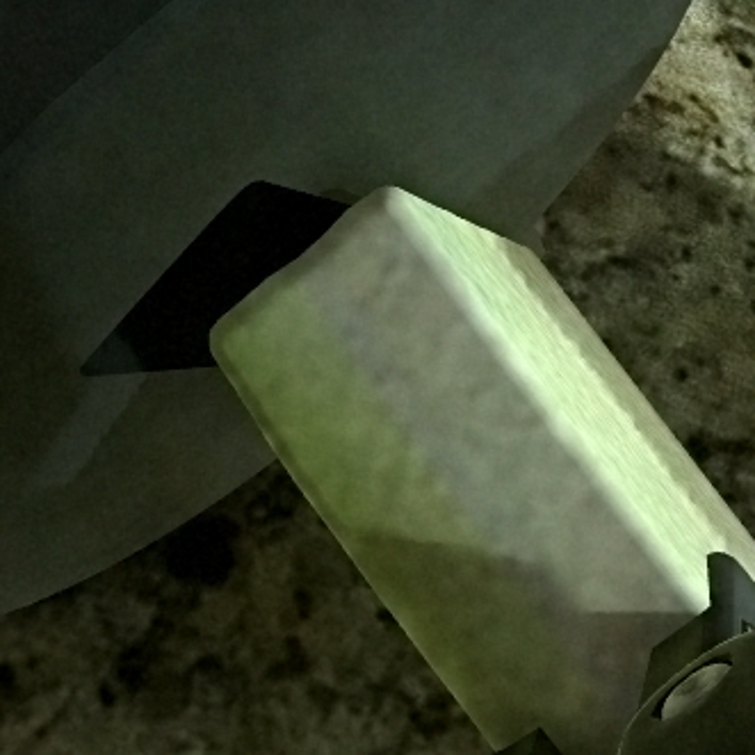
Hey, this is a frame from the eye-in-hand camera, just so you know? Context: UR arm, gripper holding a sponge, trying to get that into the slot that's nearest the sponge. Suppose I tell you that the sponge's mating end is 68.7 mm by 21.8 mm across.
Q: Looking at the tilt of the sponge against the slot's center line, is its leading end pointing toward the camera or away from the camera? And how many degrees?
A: 1° toward
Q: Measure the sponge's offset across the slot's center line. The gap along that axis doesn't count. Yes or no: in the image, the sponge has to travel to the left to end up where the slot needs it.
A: Yes
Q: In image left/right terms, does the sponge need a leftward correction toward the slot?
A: Yes
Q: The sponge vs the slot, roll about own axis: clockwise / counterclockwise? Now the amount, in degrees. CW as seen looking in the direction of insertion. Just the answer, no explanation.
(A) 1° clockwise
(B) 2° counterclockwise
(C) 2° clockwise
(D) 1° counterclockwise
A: C
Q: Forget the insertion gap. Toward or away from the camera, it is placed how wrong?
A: Too far away from the camera
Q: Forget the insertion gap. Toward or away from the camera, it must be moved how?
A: Toward the camera
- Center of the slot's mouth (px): x=323, y=291
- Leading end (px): x=399, y=275
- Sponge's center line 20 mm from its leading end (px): x=504, y=419
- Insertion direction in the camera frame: [-0.67, -0.70, 0.25]
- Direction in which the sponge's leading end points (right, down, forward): [-0.59, -0.77, 0.25]
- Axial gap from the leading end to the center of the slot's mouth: 2.4 mm
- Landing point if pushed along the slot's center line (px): x=386, y=260
